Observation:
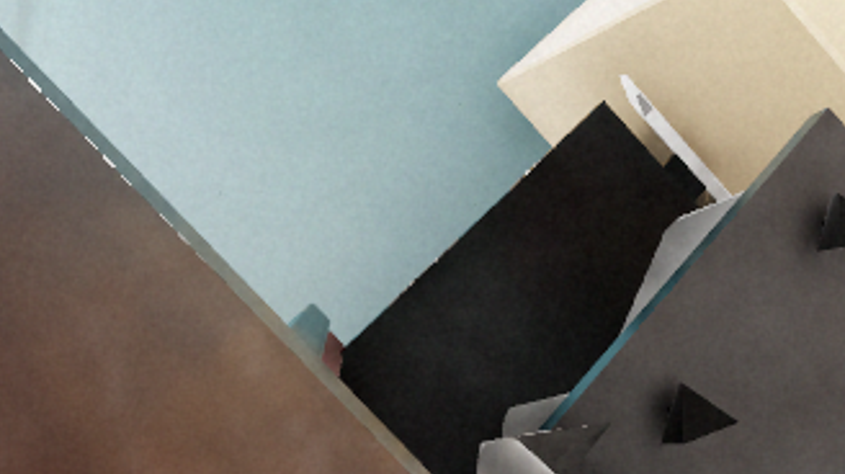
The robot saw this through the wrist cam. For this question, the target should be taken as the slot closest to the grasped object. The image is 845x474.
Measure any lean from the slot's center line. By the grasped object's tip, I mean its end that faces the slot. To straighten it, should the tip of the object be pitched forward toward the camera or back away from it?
The tip should be pitched forward toward the camera.

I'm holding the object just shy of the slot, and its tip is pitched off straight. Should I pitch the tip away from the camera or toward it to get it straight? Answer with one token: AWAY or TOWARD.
TOWARD

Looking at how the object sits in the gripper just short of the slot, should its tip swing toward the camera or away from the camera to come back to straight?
Its tip should swing 4° toward the camera.

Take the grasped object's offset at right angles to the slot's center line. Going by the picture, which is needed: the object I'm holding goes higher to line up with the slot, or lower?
lower

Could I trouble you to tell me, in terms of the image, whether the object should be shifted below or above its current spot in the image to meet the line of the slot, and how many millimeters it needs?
Below, 3.3 mm
